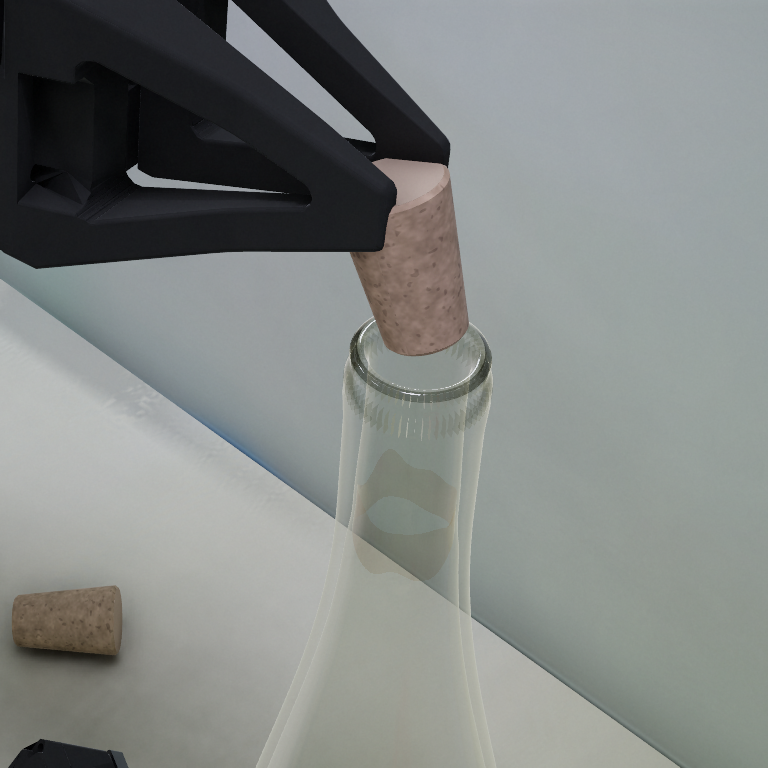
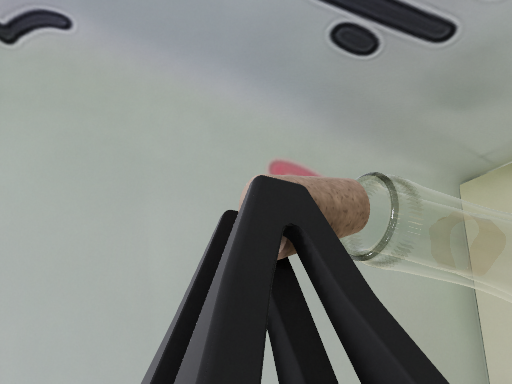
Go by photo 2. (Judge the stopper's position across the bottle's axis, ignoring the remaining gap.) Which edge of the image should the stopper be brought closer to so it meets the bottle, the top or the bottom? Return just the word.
bottom

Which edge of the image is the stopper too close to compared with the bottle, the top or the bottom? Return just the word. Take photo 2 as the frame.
top

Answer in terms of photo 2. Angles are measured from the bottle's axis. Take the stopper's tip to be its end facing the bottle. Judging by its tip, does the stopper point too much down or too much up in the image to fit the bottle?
up

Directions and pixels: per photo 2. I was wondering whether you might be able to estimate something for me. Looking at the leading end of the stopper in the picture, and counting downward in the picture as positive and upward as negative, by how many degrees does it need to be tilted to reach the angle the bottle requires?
+16°

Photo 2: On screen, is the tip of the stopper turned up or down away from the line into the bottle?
up

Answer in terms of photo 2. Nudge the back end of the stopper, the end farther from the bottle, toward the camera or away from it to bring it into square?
Away from it

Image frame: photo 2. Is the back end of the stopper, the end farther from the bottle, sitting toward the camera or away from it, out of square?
Toward the camera

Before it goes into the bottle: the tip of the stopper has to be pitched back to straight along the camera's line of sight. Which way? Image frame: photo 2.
Toward the lens
